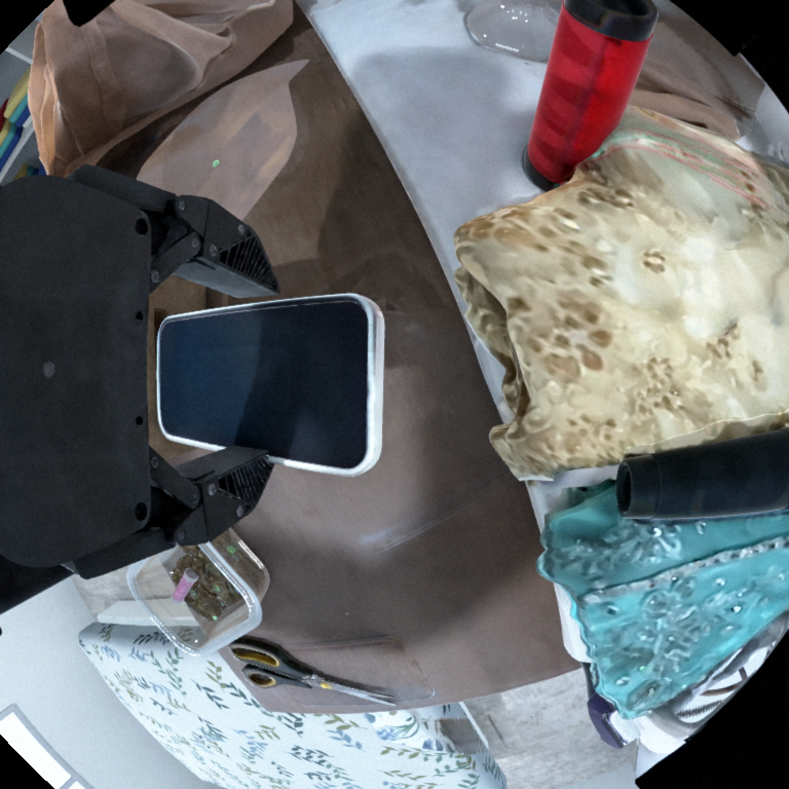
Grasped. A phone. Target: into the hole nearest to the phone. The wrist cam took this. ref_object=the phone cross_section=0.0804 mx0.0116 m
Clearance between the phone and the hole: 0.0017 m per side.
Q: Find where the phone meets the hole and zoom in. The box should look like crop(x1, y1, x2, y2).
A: crop(10, 170, 460, 620)
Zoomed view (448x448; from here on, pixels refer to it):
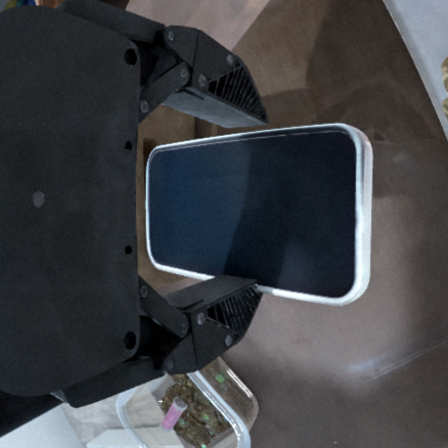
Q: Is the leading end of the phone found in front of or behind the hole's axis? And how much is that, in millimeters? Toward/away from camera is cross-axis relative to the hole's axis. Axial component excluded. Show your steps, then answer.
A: Leading end at (151, 207), hole at (152, 196)
Gap along the axis ≈ 6.3 mm
Pushed straight in, it lands at (145, 208)
Its miss has a component of 8.3 px toward the viewer
Scale that way ≈ 0.98 px/mm
Offset = 8.3 / 0.98 = 8.5 mm
So: 8.5 mm in front
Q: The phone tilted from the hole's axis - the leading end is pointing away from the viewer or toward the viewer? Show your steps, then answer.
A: Leading end at (151, 207)
50 mm back along its center line: (195, 209)
If it were straight, that would be at (206, 199)
The difference has a component of 9.9 px toward the viewer
At about 1.0 px/mm, that's 9.9 / 1.0 = 9.9 mm
Its tail end leans asin(9.9 / 50) = 11° that way, so its leading end points away from the viewer
So: Away
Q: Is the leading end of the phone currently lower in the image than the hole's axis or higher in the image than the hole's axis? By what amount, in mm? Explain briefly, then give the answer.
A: Leading end at (151, 207), hole at (152, 196)
Gap along the axis ≈ 6.3 mm
Pushed straight in, it lands at (145, 208)
Its miss has a component of 10.5 px toward the bottom of the picture
Scale that way ≈ 1.43 px/mm
Offset = 10.5 / 1.43 = 7.3 mm
So: 7.3 mm lower
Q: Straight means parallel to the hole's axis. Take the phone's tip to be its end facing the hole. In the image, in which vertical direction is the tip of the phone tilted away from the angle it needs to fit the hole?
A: Up
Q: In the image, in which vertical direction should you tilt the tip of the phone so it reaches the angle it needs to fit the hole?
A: Down
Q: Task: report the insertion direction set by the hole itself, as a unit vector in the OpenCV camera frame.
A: [-0.98, 0.07, 0.17]
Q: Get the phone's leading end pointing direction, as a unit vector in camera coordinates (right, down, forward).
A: [-0.94, -0.05, 0.34]
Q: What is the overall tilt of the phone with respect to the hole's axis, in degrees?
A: 13
